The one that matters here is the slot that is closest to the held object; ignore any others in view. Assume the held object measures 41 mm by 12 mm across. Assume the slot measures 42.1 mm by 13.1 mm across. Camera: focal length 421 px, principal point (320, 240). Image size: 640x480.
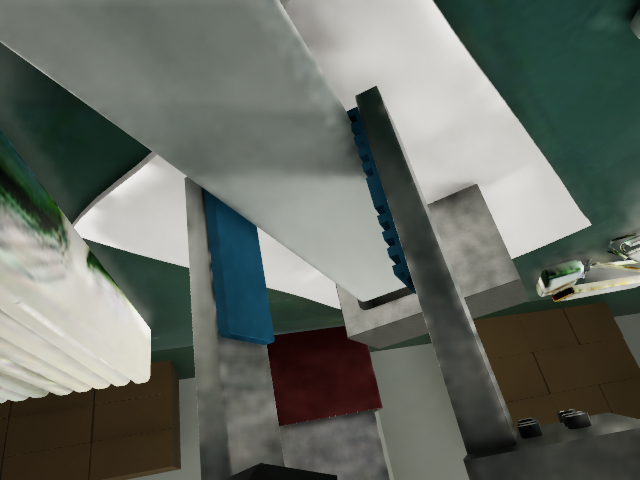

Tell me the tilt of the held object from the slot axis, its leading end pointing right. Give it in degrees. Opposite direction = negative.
-4

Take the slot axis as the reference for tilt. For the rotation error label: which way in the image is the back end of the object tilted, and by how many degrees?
Right, 4°

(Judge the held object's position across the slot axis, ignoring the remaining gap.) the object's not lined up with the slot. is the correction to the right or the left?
to the left

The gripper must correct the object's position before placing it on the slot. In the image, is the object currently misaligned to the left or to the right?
To the right

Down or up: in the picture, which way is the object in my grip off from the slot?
down

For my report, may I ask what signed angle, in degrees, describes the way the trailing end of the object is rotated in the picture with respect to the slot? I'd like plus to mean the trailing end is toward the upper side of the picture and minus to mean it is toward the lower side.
+2°

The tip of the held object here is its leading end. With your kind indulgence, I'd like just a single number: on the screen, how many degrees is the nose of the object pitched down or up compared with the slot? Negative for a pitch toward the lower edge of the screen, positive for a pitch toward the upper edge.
-2°

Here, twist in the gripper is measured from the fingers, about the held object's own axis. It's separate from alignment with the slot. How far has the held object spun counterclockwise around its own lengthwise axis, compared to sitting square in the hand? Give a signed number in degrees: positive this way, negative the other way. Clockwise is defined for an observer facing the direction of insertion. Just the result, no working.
2
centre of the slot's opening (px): (393, 287)
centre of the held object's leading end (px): (394, 277)
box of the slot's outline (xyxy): [354, 262, 435, 312]
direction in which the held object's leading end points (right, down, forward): [0.43, 0.37, 0.82]
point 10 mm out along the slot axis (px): (386, 283)
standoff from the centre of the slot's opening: 21 mm
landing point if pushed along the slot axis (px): (408, 288)
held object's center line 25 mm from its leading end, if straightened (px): (374, 262)
